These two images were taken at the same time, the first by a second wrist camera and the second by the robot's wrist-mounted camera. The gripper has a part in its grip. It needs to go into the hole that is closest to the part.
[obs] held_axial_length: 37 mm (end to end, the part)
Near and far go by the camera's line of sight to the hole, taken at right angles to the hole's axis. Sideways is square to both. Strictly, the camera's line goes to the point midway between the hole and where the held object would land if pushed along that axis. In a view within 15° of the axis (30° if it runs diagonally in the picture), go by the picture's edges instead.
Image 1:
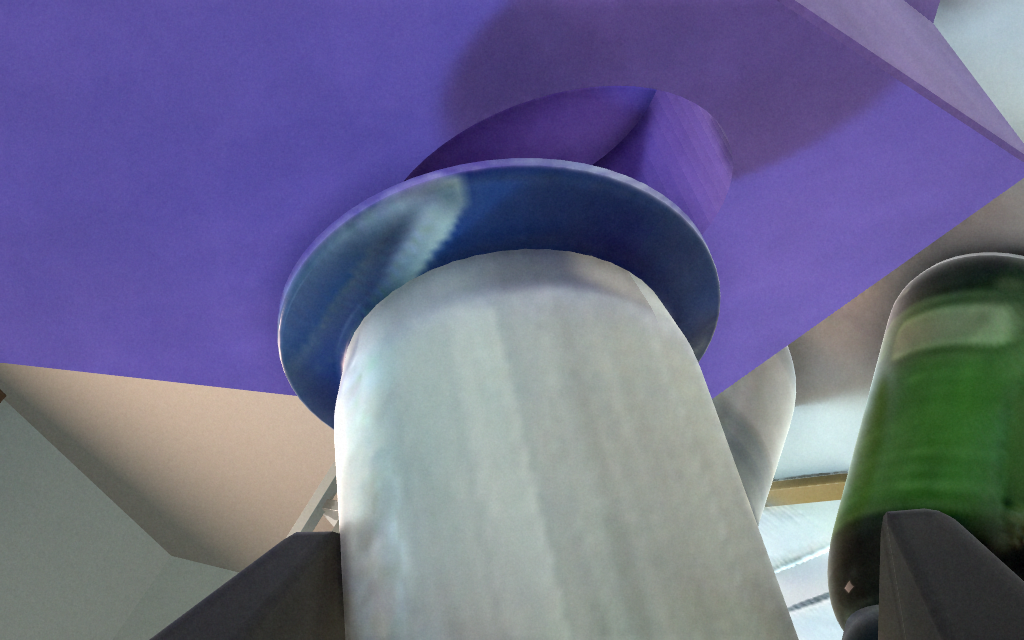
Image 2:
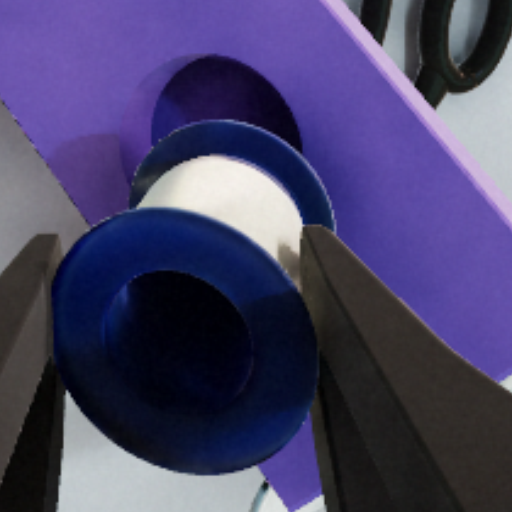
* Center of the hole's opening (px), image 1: [559, 223]
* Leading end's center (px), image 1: [503, 326]
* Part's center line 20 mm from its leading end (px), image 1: [561, 588]
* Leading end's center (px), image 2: [229, 222]
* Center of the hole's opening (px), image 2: [207, 150]
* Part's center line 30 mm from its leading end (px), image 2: [186, 314]
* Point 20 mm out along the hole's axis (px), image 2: [167, 165]
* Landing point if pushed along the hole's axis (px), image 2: [250, 208]
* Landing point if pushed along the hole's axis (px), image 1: [455, 191]
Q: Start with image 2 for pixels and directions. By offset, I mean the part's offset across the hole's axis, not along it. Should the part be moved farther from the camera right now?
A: Yes
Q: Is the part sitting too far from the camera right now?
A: No
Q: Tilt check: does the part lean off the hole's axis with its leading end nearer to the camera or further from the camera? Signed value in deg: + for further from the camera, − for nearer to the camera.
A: 0
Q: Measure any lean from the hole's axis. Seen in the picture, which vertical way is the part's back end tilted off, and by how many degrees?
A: Down, 11°
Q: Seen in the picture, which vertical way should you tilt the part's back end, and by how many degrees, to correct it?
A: Up, 11°
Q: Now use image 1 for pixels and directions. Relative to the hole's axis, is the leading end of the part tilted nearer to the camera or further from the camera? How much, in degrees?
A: Further, 10 deg
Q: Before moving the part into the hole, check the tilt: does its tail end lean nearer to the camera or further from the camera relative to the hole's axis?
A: Nearer
